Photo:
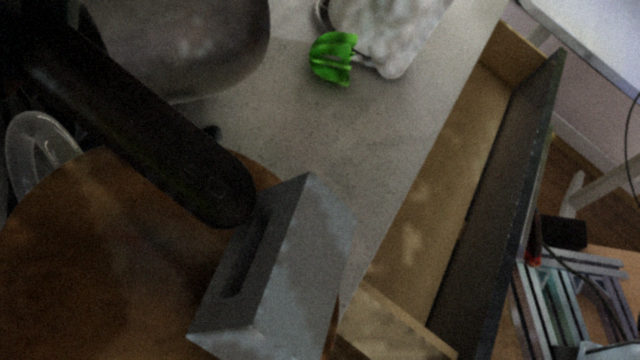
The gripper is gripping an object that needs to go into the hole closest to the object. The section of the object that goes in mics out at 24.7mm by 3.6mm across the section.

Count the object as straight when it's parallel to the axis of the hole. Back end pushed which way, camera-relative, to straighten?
Toward the camera.

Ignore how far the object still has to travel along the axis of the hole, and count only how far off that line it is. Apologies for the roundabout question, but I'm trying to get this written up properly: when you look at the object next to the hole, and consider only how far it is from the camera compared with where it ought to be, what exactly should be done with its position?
Move it closer to the camera

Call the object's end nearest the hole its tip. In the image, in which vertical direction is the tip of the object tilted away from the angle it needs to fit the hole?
Up

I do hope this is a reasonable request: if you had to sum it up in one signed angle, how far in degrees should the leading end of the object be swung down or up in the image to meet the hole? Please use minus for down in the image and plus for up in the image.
-2°

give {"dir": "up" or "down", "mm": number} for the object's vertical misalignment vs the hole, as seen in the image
{"dir": "up", "mm": 9}

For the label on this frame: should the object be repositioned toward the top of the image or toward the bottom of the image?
Bottom
